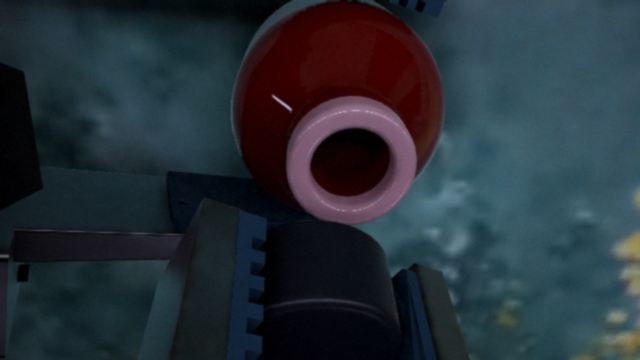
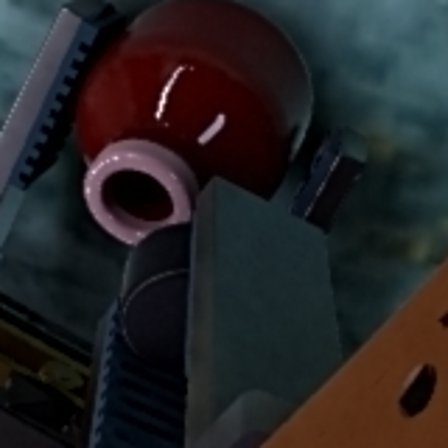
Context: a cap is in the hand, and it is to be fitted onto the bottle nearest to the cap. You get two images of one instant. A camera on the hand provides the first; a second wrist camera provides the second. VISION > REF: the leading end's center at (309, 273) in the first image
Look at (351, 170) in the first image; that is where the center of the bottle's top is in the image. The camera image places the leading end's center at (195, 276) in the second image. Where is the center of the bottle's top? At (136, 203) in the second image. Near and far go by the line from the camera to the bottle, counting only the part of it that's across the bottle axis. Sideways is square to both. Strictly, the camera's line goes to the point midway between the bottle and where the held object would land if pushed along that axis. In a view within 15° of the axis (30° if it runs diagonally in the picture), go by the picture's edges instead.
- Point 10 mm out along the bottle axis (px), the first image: (359, 201)
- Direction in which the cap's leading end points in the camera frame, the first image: [-0.07, -0.67, 0.74]
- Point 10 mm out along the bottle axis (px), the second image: (116, 233)
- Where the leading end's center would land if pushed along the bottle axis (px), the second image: (207, 253)
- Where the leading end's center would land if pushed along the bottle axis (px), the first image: (307, 246)

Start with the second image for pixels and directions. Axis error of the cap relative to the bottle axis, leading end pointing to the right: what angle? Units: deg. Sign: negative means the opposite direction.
-13

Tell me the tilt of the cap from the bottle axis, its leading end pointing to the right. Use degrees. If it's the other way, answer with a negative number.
-13

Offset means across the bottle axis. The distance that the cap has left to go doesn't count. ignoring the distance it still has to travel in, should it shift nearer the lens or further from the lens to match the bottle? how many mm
nearer the lens, 2 mm

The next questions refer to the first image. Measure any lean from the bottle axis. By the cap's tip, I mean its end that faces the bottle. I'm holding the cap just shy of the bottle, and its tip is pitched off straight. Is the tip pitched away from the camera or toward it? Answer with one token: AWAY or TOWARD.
TOWARD

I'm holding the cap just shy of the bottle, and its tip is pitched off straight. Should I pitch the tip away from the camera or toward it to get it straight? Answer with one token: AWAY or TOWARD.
AWAY
